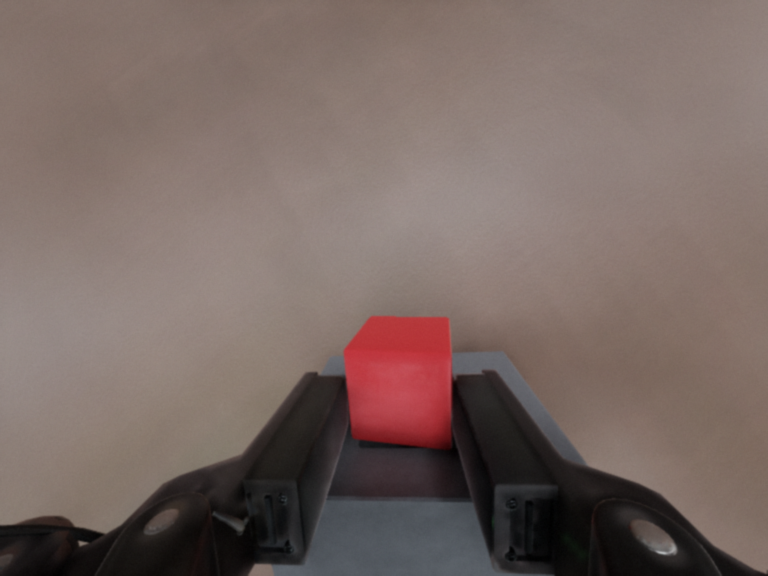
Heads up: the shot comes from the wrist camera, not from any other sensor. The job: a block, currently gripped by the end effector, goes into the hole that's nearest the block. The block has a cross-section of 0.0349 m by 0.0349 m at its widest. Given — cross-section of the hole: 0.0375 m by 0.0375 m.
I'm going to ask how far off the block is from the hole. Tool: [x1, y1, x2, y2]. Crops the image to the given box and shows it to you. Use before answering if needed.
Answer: [320, 280, 550, 510]
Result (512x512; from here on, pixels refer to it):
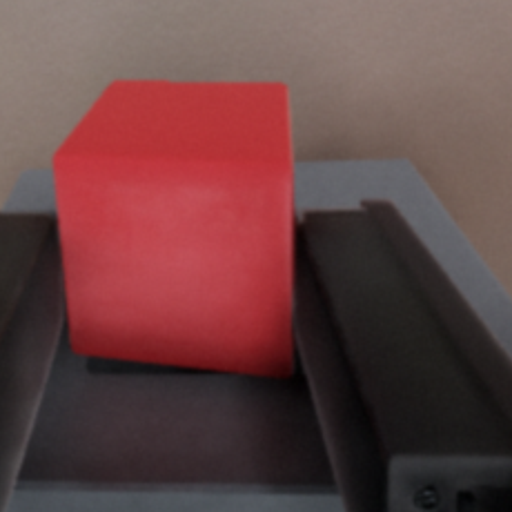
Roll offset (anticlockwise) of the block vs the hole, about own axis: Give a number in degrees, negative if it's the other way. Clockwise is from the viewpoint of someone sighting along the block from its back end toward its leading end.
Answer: -8
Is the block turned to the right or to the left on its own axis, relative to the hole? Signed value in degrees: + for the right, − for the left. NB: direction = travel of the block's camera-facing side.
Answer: -8
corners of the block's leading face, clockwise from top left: [121, 233], [289, 245], [295, 384], [68, 357]
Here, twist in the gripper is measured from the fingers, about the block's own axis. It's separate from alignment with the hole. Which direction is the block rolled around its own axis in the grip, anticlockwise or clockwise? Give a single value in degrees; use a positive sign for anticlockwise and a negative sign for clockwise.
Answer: -8
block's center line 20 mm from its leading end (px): [187, 193]
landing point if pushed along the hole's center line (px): [192, 298]
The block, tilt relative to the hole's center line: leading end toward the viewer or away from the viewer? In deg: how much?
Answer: 2 deg toward
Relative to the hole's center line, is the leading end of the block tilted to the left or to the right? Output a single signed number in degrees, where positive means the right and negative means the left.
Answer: -1
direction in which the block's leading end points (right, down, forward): [0.06, 0.98, 0.21]
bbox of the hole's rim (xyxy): [84, 227, 329, 374]
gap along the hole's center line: 0.8 mm
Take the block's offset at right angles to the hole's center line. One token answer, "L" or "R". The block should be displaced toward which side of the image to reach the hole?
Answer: R
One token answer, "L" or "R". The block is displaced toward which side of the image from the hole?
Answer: L
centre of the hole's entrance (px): [201, 289]
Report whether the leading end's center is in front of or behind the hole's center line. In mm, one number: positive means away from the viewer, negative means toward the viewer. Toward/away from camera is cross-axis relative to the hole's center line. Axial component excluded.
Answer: -2.3
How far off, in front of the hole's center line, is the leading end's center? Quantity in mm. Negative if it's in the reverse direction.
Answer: 2.3
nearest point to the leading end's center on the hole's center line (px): [201, 286]
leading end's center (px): [192, 294]
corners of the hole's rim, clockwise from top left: [112, 230], [288, 227], [329, 374], [84, 374]
